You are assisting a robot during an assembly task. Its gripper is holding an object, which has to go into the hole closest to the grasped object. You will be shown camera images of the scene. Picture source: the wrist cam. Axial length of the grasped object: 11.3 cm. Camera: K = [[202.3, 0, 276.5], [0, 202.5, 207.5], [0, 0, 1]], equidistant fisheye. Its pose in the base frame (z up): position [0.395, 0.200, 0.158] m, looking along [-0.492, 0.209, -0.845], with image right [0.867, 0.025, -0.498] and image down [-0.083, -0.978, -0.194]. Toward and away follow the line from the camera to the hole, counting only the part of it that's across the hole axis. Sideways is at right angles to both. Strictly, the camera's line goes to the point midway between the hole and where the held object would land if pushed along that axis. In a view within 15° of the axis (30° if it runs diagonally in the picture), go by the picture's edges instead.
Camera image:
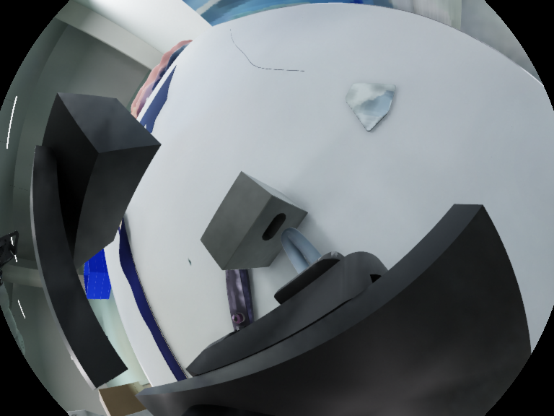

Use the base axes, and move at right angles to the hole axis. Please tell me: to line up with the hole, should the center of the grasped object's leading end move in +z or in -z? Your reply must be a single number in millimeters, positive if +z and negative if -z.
1.2

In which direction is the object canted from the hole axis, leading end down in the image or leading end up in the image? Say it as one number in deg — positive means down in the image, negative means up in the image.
-12

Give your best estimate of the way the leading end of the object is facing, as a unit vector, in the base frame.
[-0.64, 0.77, -0.03]

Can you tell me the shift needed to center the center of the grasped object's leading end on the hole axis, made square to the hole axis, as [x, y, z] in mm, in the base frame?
[-2.0, -2.5, 1.2]
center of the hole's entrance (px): [274, 227]
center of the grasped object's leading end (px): [285, 230]
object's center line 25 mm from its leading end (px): [305, 258]
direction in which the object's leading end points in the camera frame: [-0.52, -0.69, 0.50]
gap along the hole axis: 7.8 mm
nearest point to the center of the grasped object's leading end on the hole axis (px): [281, 233]
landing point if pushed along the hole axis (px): [277, 223]
